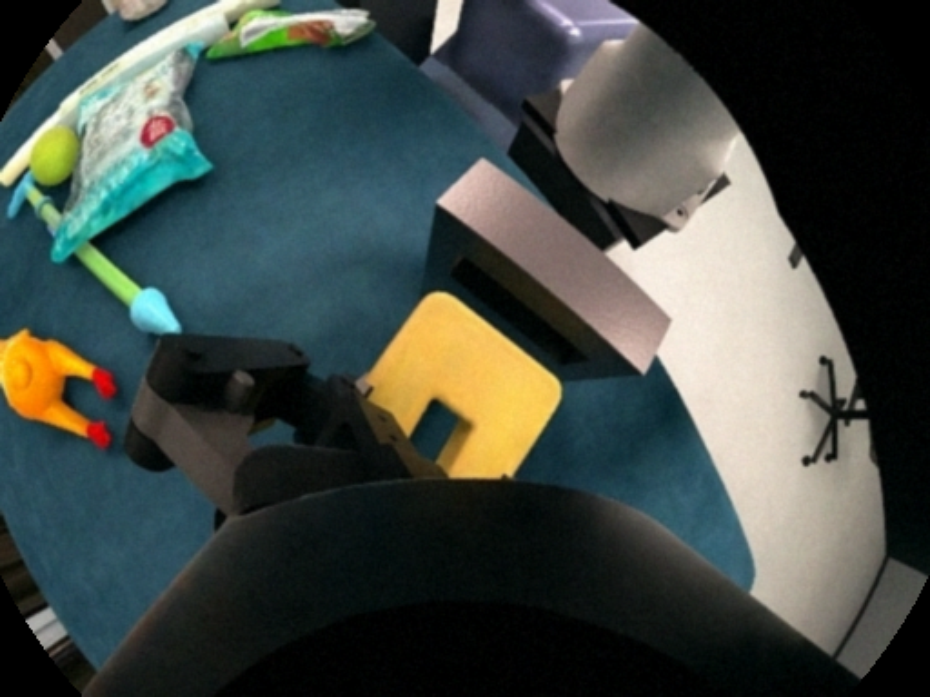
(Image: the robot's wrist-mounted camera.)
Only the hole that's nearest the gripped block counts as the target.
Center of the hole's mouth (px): [516, 314]
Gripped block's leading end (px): [496, 339]
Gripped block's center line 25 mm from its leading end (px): [463, 385]
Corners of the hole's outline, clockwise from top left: [458, 251], [591, 360], [561, 365], [448, 275]
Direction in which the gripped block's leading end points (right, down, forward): [0.58, -0.80, 0.16]
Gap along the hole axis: 14.9 mm
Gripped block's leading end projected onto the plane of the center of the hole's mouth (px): [515, 314]
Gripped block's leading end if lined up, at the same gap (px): [497, 339]
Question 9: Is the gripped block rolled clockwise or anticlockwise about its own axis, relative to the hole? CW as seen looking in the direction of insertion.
Clockwise
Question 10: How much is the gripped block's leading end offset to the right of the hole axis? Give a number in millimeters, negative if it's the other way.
-0.3
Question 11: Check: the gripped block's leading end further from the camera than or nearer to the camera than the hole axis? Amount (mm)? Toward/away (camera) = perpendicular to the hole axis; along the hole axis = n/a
Unclear from this view: probably between 8.0 mm nearer and 2.0 mm further. A closer look or another angle would help.
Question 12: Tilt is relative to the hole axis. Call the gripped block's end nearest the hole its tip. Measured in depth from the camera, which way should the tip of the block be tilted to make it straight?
Away from the camera
